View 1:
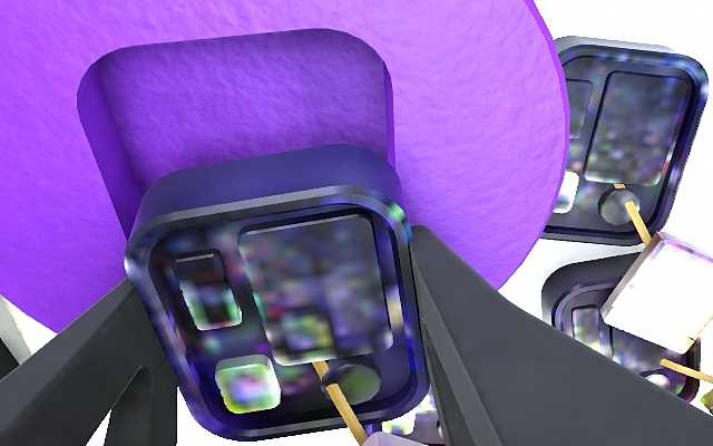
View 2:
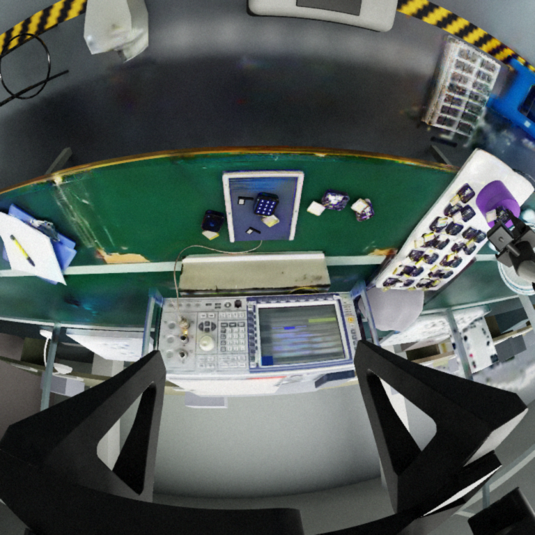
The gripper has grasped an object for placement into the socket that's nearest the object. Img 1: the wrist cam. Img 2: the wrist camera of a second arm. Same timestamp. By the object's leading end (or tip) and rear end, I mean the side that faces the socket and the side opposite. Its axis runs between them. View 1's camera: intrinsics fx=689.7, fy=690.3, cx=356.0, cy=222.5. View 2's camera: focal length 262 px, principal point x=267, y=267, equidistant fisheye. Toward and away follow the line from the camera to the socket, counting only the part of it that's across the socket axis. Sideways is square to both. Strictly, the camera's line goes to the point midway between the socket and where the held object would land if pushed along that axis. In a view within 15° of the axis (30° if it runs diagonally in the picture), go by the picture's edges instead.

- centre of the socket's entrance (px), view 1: x=255, y=195
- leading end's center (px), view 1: x=291, y=279
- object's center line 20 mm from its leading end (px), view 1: x=290, y=371
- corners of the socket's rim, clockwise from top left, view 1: x=54, y=53, x=390, y=20, x=400, y=297, x=158, y=322
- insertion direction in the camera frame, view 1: [-0.08, -0.65, 0.75]
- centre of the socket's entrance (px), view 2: x=503, y=215
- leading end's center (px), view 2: x=500, y=213
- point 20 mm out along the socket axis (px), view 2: x=507, y=221
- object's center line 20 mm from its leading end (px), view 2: x=503, y=219
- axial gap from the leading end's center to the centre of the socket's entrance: 2 mm
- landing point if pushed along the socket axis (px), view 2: x=499, y=213
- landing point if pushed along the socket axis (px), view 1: x=291, y=270
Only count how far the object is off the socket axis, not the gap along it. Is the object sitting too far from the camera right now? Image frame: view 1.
Yes
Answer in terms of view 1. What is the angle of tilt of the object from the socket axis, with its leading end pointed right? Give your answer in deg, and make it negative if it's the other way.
1
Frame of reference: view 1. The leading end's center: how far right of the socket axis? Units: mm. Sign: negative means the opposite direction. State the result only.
6
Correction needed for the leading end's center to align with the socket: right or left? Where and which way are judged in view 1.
left
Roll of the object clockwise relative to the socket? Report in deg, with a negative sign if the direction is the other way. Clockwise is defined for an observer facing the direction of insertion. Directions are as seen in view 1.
-4
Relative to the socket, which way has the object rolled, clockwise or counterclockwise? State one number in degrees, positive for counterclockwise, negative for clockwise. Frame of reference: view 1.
4
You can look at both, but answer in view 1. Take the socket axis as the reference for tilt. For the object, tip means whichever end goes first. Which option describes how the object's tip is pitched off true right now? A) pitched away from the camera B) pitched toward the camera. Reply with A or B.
A
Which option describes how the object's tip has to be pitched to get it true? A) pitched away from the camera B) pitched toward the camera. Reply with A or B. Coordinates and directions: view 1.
B
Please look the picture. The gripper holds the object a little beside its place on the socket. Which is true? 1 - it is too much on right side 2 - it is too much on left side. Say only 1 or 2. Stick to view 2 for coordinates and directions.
2
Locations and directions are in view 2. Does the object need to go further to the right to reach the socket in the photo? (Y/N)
Y
